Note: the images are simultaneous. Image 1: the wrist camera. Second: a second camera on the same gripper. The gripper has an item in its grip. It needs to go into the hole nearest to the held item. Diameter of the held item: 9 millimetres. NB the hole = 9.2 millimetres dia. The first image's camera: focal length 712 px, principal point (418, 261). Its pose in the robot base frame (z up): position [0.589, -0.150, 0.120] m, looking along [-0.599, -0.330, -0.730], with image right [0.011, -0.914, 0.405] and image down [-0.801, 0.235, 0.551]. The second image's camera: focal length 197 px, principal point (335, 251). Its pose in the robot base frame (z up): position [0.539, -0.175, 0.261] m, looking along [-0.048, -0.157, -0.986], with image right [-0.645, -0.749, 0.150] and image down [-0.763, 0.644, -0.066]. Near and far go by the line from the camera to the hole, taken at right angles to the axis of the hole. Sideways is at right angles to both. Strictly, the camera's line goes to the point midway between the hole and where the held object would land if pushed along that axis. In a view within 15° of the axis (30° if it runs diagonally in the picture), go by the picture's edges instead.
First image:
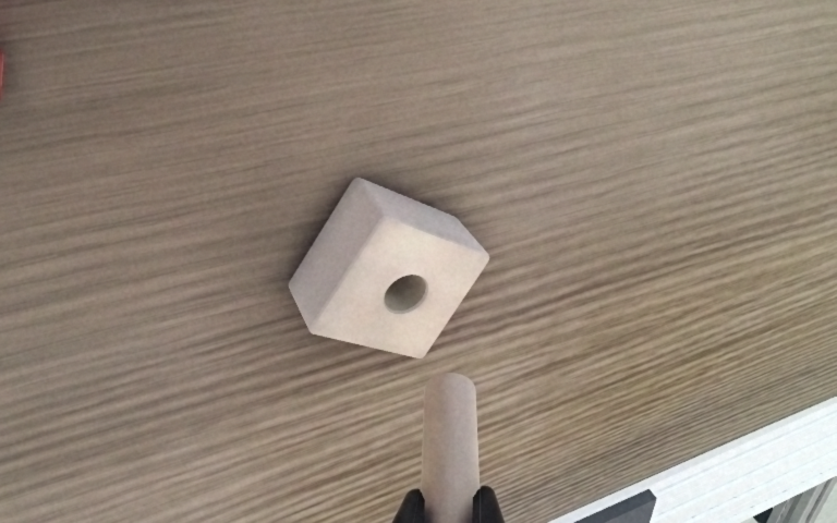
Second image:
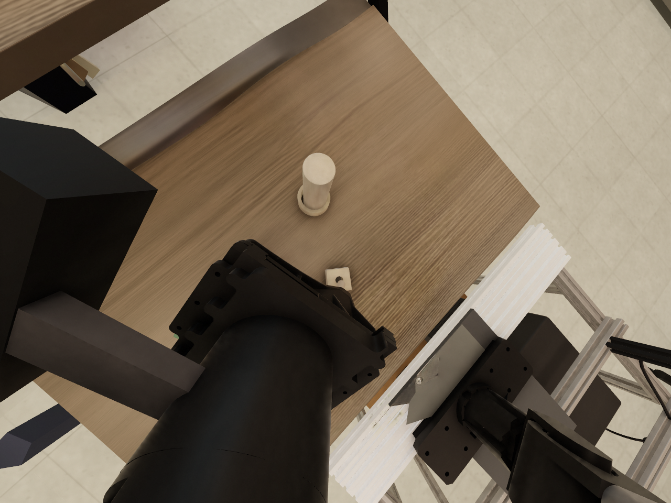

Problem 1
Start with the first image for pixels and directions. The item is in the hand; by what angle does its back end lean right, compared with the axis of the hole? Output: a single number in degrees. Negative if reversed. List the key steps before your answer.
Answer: Leading end at (449, 388)
20 mm back along its center line: (450, 488)
If it were straight, that would be at (506, 476)
The difference has a component of 53.3 px left
At about 6.52 px/mm, that's 53.3 / 6.52 = 8.2 mm
Its back end leans asin(8.2 / 20) = 24° that way, so its leading end points right
Answer: -24
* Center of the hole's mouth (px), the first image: (406, 295)
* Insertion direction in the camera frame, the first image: [-0.41, -0.55, 0.73]
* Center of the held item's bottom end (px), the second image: (341, 283)
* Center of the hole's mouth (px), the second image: (339, 280)
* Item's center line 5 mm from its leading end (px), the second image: (340, 285)
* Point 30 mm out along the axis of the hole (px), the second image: (344, 282)
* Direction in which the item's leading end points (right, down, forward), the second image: [0.16, -0.25, 0.95]
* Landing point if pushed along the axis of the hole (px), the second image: (337, 281)
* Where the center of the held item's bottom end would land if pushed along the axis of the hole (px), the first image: (392, 300)

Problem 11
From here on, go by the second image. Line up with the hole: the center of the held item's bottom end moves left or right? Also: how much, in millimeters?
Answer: Right, 2.2 mm

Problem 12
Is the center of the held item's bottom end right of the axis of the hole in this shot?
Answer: No

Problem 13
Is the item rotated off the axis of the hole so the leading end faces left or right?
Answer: Right

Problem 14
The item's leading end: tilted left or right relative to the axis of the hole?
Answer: Right
